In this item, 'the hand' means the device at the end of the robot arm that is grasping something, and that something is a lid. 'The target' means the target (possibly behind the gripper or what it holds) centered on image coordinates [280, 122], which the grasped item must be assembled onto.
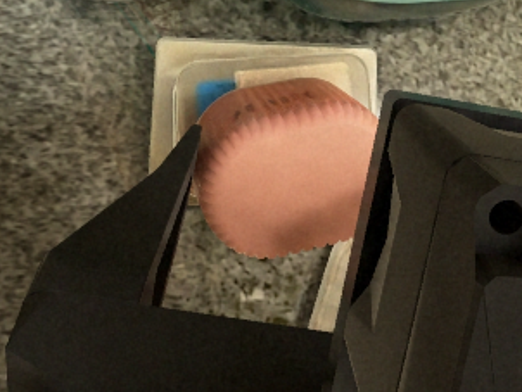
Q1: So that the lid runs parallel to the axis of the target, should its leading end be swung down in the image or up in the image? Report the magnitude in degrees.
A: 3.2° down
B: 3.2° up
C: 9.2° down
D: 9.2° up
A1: C
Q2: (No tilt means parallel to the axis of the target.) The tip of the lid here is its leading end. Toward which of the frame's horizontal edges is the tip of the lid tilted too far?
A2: Toward the top edge
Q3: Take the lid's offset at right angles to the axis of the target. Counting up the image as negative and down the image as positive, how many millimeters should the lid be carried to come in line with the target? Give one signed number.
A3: -9 mm
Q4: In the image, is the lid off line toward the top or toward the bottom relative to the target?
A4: Toward the bottom
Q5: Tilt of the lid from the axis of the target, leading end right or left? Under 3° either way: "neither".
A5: neither
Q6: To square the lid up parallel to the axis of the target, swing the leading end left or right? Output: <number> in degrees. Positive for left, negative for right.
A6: -1.3
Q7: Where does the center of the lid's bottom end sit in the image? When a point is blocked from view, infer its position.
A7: x=277, y=146
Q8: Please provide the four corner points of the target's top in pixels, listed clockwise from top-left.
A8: x=177, y=59, x=368, y=52, x=378, y=182, x=180, y=200
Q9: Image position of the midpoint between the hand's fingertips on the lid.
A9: x=296, y=155
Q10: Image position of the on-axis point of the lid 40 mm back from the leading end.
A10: x=309, y=179
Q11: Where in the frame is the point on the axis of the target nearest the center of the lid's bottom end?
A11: x=282, y=122
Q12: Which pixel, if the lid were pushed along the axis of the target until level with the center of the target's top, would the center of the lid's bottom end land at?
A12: x=275, y=145
